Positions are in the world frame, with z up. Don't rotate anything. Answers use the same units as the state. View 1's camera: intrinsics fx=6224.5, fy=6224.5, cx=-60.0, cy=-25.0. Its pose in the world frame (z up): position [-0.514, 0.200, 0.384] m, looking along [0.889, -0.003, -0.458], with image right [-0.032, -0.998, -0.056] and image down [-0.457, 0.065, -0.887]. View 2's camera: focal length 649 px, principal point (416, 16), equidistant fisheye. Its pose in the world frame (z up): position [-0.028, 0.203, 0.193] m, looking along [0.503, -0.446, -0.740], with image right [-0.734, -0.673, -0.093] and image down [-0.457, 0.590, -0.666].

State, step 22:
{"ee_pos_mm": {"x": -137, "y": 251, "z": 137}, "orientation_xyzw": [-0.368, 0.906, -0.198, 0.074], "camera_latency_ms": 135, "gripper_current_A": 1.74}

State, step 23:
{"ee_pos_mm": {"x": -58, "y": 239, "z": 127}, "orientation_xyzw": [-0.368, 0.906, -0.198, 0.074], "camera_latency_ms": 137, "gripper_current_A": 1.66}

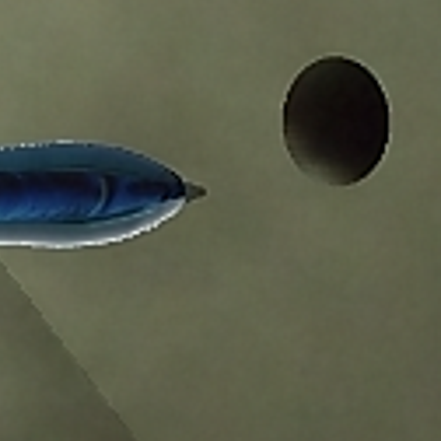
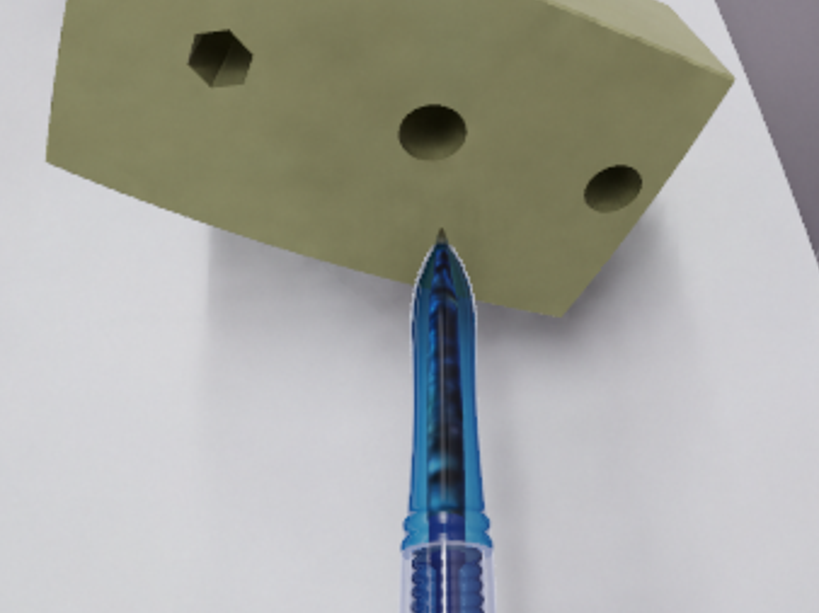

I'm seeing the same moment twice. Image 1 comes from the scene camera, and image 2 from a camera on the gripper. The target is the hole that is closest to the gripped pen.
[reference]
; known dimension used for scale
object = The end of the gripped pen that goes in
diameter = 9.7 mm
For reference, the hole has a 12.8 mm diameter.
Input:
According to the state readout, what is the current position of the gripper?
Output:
{"x": -58, "y": 239, "z": 127}
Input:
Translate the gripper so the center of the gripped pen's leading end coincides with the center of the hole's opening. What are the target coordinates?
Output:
{"x": -44, "y": 225, "z": 126}
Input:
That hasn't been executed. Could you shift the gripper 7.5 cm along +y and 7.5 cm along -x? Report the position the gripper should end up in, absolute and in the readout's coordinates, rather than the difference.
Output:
{"x": -133, "y": 314, "z": 127}
